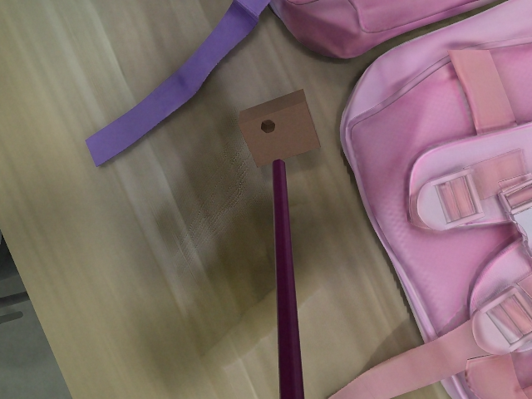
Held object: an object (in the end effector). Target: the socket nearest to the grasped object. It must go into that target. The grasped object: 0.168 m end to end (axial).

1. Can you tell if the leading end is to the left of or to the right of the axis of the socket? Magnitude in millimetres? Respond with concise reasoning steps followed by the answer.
Leading end at (278, 164), socket at (268, 126)
Gap along the axis ≈ 45.4 mm
Pushed straight in, it lands at (276, 130)
Its miss has a component of 8.5 px right
Scale that way ≈ 1.44 px/mm
Offset = 8.5 / 1.44 = 5.9 mm
=> 5.9 mm right
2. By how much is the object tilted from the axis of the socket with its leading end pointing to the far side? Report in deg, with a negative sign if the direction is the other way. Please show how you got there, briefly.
Leading end at (278, 164)
50 mm back along its center line: (281, 222)
If it were straight, that would be at (281, 217)
The difference has a component of 5.8 px to the far side
At about 1.58 px/mm, that's 5.8 / 1.58 = 3.7 mm
Its rear end leans asin(3.7 / 50) = 4° that way, so its leading end points to the near side
=> -4
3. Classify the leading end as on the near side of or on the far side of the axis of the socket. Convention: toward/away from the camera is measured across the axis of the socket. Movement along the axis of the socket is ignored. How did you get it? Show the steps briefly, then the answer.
Leading end at (278, 164), socket at (268, 126)
Gap along the axis ≈ 45.4 mm
Pushed straight in, it lands at (276, 130)
Its miss has a component of 4.4 px to the far side
Scale that way ≈ 1.33 px/mm
Offset = 4.4 / 1.33 = 3.3 mm
=> Far side
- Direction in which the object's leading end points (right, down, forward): [-0.01, -0.65, 0.76]
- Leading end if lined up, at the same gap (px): (268, 159)
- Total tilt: 4°
